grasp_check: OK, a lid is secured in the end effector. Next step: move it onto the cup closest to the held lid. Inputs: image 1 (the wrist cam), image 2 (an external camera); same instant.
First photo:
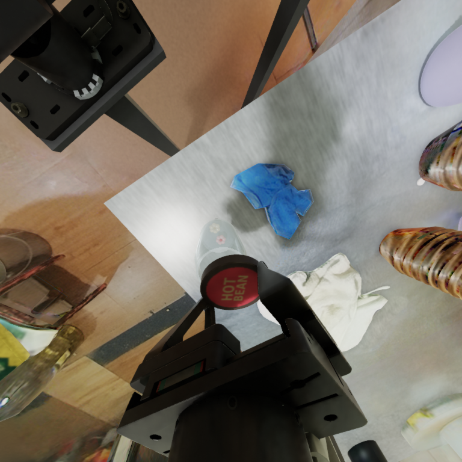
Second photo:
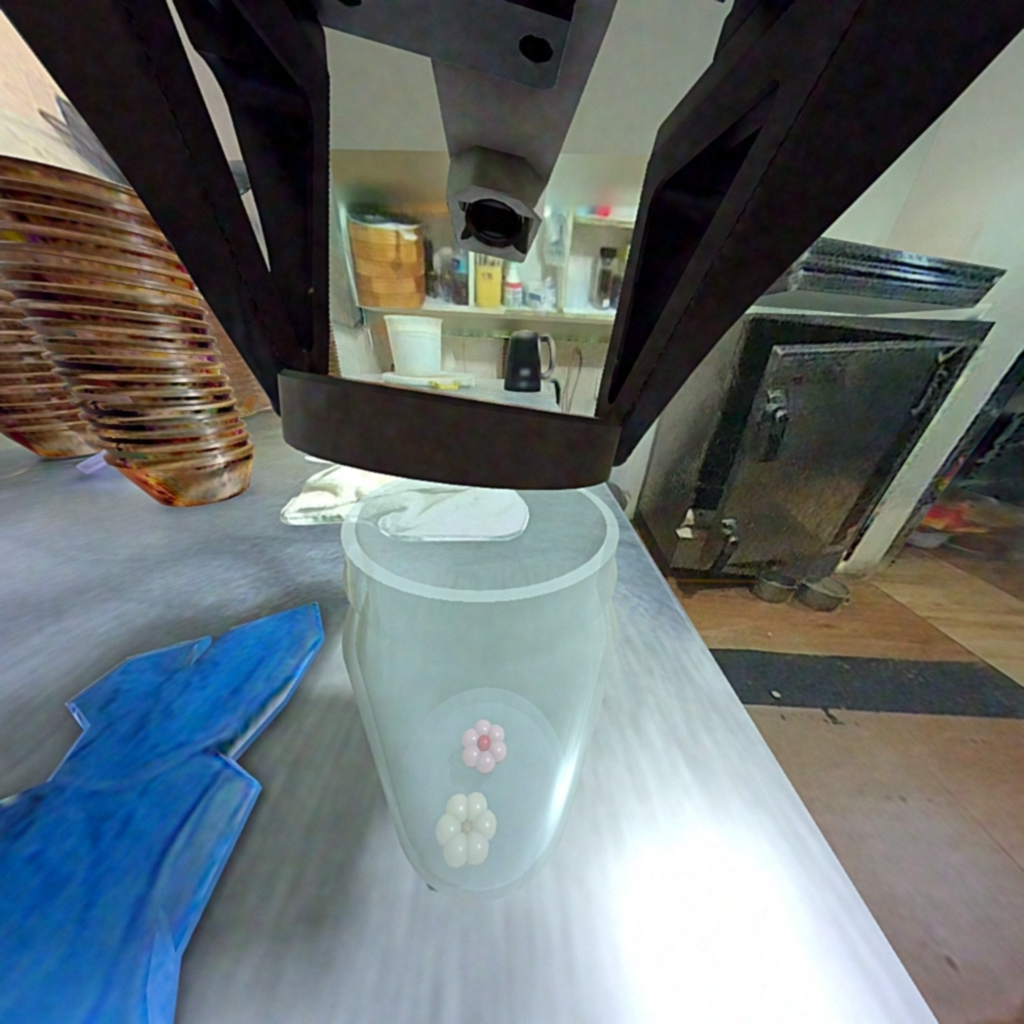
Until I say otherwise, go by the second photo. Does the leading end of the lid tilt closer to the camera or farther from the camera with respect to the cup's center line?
closer
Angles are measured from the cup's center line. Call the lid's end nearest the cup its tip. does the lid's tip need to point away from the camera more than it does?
yes
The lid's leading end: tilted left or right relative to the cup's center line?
left
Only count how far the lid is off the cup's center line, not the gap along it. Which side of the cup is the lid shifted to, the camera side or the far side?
The far side, 12 mm.
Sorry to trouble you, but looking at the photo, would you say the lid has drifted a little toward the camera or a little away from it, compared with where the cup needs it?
away
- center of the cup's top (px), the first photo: [222, 270]
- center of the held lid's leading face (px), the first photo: [233, 280]
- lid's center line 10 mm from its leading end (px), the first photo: [234, 287]
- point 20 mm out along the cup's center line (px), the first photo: [223, 281]
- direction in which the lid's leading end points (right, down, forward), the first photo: [-0.11, -0.47, 0.88]
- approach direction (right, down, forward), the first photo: [-0.12, -0.30, 0.95]
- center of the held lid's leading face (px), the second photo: [461, 446]
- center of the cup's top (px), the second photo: [485, 509]
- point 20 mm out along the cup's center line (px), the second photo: [485, 421]
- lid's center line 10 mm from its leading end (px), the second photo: [465, 404]
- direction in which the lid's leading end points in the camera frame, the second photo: [-0.15, 0.93, 0.32]
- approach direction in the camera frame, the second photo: [-0.04, 0.88, 0.46]
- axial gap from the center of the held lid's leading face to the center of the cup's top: 11 mm
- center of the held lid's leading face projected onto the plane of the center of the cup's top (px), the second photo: [462, 489]
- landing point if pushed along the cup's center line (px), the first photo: [232, 274]
